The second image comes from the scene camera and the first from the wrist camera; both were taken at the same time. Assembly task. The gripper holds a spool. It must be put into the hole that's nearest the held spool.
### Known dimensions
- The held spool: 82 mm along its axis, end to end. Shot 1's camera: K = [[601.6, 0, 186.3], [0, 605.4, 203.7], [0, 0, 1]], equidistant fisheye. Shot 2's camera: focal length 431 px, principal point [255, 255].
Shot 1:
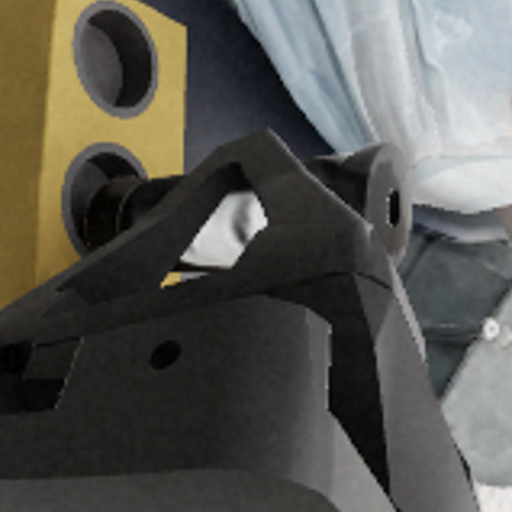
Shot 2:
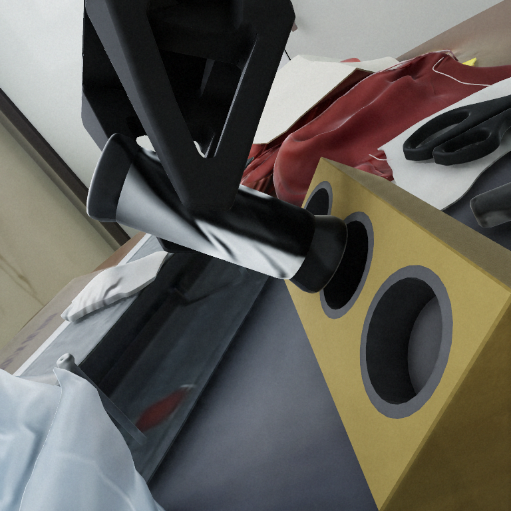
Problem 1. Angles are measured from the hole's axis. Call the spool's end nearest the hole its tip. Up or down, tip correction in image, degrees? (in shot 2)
Up 4°
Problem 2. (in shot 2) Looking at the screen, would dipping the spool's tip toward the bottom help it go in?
No
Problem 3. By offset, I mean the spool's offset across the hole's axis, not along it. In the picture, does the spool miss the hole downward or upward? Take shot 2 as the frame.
It misses upward in the picture.
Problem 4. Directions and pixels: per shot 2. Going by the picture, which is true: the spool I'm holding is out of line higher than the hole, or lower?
higher
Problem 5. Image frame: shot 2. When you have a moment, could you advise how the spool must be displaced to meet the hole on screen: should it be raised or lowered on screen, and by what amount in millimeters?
Lowered, 1.3 mm
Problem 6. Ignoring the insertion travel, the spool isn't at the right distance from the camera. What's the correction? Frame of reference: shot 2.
Bring it closer to the camera.
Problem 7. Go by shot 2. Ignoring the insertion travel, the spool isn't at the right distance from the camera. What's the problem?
It's too far from the camera.
